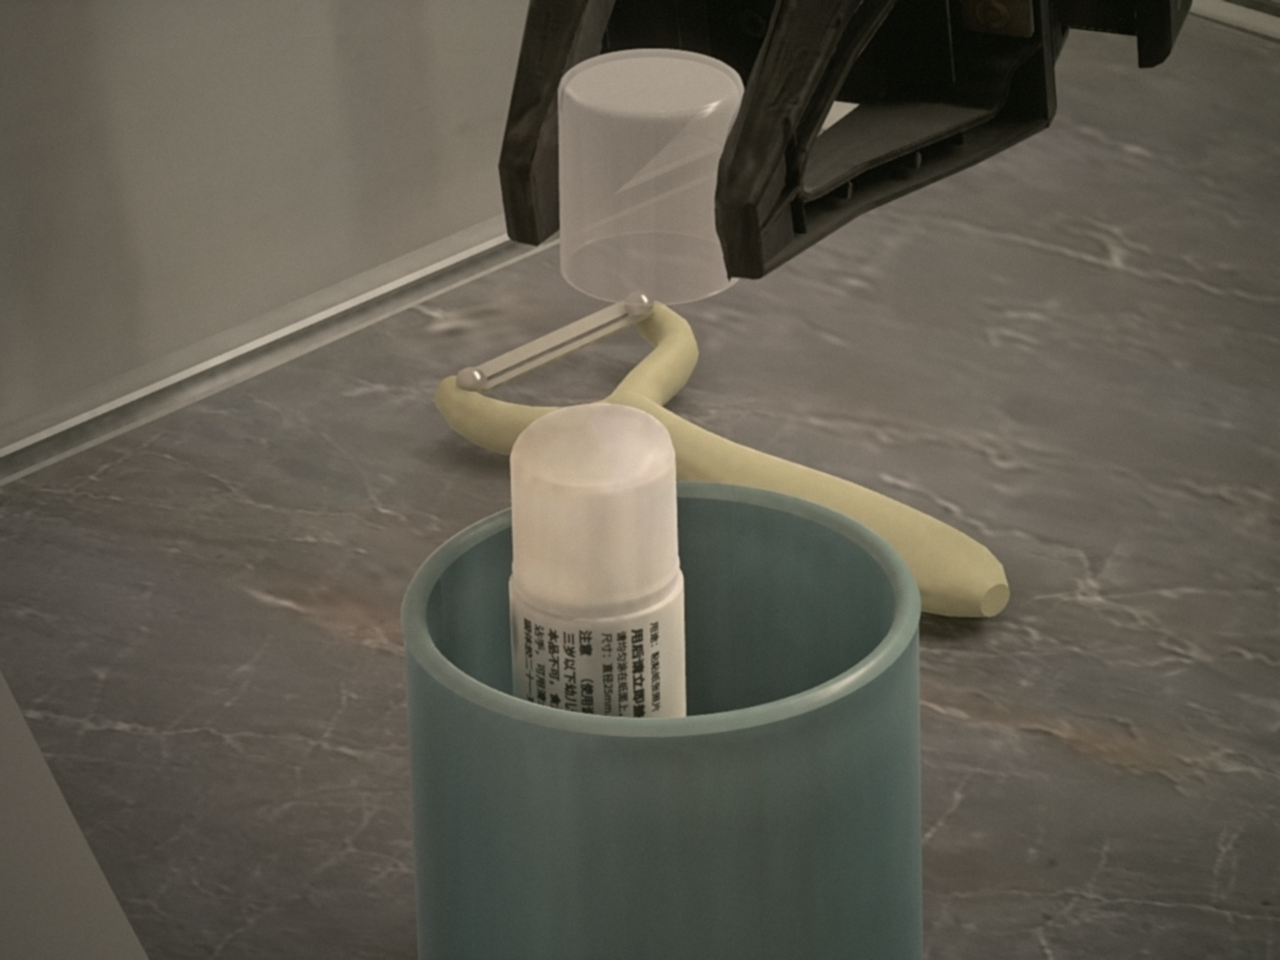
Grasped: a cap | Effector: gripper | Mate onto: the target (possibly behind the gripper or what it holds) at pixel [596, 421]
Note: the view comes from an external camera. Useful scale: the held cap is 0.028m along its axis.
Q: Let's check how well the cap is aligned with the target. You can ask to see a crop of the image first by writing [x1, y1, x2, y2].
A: [390, 60, 930, 600]
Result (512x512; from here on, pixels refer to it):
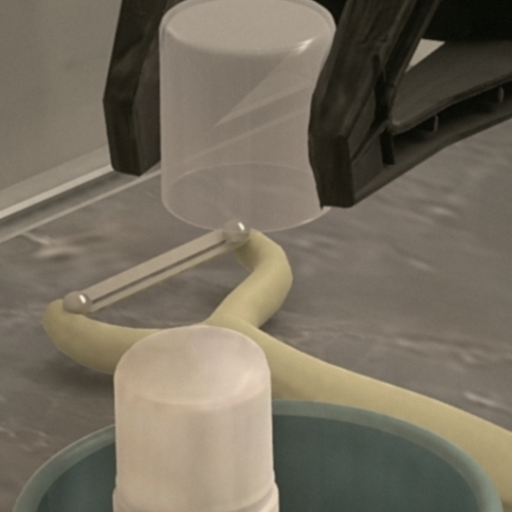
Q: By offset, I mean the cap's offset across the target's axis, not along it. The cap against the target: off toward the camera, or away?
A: toward the camera
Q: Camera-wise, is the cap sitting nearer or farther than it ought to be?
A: nearer
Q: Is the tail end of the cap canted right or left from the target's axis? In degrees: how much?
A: right, 1°
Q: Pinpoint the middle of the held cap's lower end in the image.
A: [249, 196]
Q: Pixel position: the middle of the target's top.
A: [195, 342]
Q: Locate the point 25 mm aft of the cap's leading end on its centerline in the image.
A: [247, 37]
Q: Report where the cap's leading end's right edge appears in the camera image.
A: [336, 195]
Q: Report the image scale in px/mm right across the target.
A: 6.7
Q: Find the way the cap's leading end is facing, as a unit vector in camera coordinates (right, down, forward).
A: [0.01, 0.89, 0.45]
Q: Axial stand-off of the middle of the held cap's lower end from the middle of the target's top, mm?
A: 24.1 mm
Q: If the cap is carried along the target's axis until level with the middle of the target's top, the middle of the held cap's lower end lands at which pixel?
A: [253, 344]
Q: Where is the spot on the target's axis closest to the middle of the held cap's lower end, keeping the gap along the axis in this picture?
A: [190, 194]
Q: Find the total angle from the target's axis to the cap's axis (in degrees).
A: 1°
